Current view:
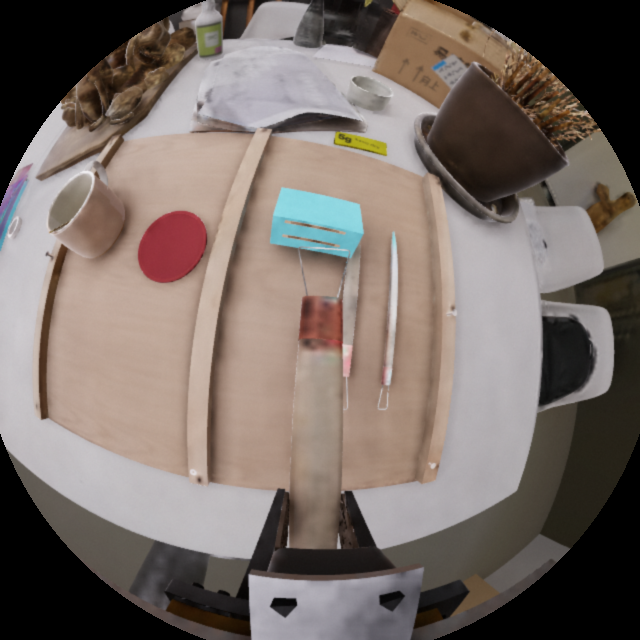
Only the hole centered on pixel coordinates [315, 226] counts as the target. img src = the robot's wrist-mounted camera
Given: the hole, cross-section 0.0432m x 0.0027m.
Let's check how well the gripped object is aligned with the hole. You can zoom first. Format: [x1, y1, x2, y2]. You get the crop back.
[150, 160, 460, 470]
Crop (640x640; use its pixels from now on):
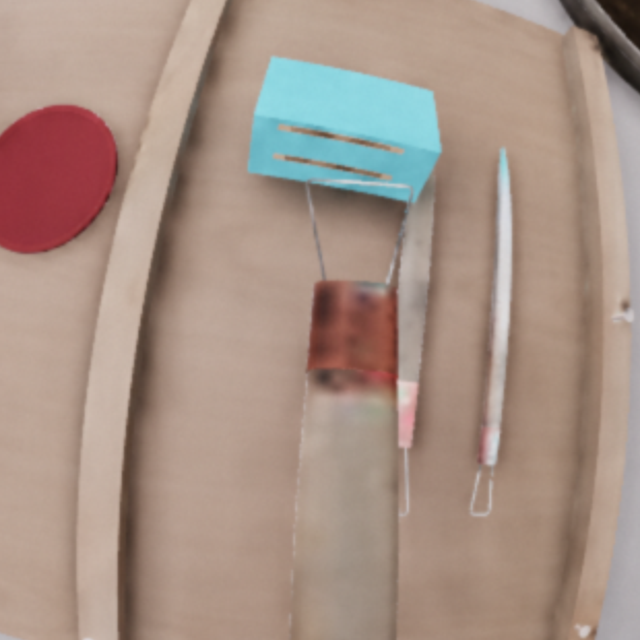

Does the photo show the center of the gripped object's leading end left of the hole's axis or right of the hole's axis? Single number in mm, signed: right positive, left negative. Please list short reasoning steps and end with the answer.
Leading end at [360, 181], hole at [341, 138]
Gap along the axis ≈ 23.0 mm
Pushed straight in, it lands at [361, 143]
Its miss has a component of 19.9 px right
Scale that way ≈ 2.43 px/mm
Offset = 19.9 / 2.43 = 8.2 mm
Answer: 8.2

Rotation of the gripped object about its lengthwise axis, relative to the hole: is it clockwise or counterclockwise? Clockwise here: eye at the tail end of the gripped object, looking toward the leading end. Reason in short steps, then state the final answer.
Across its leading end, its midline runs from [307, 178] to [412, 185]
Matched to the hole, that would run from [308, 171] to [410, 192]
So it's rolled about 10° counterclockwise
Answer: Counterclockwise
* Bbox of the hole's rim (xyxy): [290, 127, 392, 149]
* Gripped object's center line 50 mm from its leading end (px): [356, 291]
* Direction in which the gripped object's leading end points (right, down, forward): [0.04, -0.89, 0.46]
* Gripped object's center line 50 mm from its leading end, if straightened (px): [355, 291]
